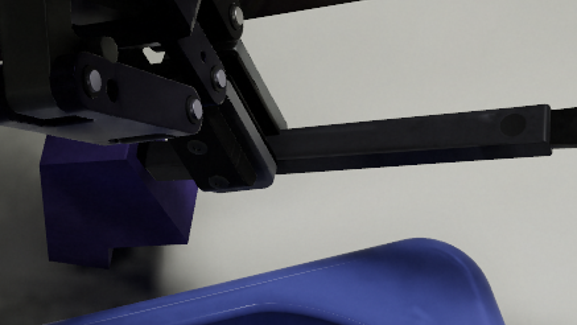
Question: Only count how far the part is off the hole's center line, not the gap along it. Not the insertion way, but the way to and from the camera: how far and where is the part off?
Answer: 3.5 mm too close to the camera

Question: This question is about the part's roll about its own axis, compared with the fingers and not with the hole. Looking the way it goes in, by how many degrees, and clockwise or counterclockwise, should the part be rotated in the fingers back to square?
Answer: It should be rotated 11° clockwise back to square.

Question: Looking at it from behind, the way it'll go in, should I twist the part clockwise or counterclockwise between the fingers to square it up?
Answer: clockwise

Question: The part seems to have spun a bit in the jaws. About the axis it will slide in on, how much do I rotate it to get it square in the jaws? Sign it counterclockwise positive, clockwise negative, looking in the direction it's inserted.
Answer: -11°

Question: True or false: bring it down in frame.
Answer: False

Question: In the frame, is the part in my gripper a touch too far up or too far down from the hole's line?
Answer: down
